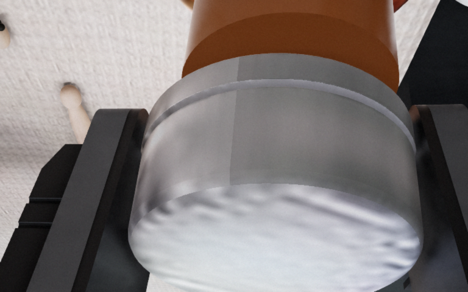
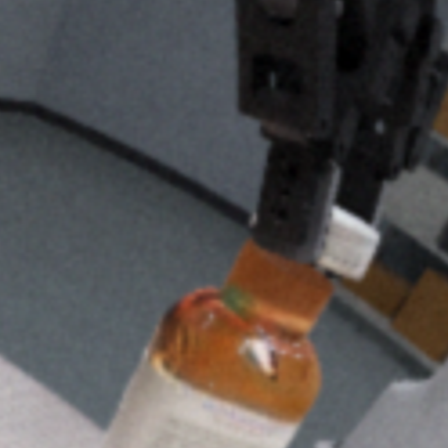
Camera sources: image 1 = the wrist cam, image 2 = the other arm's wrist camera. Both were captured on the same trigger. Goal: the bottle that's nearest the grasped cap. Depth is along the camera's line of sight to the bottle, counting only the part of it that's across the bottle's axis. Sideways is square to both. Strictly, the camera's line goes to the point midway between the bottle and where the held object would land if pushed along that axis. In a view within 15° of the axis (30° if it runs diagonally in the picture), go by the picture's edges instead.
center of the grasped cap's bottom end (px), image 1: (276, 146)
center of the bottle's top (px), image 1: (288, 90)
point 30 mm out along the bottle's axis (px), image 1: (287, 275)
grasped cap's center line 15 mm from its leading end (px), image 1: (276, 233)
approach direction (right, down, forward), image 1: [0.06, -0.85, 0.52]
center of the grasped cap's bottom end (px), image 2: (306, 250)
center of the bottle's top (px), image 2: (291, 264)
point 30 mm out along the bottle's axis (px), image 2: (326, 199)
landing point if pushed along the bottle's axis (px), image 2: (296, 268)
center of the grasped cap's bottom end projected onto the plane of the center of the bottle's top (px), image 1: (277, 102)

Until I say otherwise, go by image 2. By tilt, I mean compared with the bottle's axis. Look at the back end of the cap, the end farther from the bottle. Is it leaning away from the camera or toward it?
Away

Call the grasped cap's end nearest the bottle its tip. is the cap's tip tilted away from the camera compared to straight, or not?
no

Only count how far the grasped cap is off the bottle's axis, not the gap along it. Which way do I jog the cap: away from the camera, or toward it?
away

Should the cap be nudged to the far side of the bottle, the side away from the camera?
Yes

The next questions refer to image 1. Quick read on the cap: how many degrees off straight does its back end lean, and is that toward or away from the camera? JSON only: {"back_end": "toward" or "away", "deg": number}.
{"back_end": "toward", "deg": 4}

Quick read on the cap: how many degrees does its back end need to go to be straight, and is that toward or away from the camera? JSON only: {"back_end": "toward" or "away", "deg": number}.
{"back_end": "away", "deg": 4}
